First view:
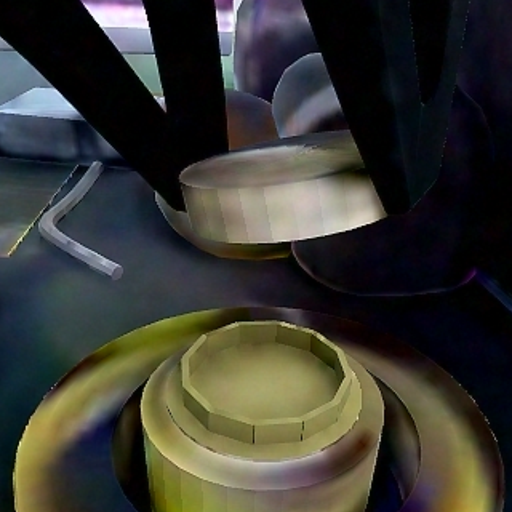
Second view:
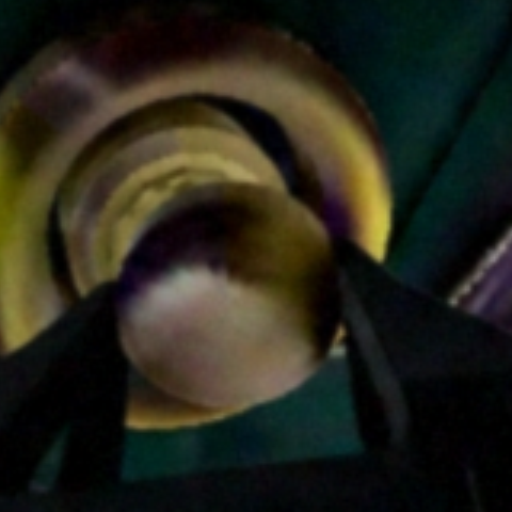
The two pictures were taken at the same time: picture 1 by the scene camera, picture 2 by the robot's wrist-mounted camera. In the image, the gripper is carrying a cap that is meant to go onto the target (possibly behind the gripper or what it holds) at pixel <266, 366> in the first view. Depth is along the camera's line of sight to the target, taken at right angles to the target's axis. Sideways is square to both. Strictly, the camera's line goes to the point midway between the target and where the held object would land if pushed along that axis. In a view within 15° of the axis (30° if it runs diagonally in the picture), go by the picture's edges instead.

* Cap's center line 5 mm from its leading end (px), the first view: (298, 175)
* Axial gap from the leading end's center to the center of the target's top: 32.9 mm
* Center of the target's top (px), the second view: (191, 250)
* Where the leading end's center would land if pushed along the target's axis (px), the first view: (291, 353)
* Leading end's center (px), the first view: (302, 203)
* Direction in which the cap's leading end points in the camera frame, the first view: [0.14, 0.87, 0.47]
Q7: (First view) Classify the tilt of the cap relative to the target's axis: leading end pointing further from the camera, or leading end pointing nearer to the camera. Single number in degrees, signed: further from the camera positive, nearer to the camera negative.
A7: -7.6
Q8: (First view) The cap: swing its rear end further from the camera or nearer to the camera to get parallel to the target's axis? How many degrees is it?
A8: Nearer, 7.6°
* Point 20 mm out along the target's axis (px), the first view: (271, 279)
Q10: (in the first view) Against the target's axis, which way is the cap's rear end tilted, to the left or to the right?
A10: Left
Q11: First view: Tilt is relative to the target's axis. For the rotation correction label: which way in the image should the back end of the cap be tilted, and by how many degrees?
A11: Right, 13.4°
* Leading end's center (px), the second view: (231, 283)
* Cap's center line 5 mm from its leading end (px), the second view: (230, 296)
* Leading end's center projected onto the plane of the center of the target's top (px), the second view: (194, 218)
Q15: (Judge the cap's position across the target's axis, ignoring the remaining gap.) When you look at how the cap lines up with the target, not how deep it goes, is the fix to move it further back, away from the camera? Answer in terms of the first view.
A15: No
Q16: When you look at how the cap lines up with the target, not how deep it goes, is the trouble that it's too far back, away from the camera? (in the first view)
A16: Yes
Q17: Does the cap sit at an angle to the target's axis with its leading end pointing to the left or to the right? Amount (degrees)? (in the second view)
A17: Right, 14.7°
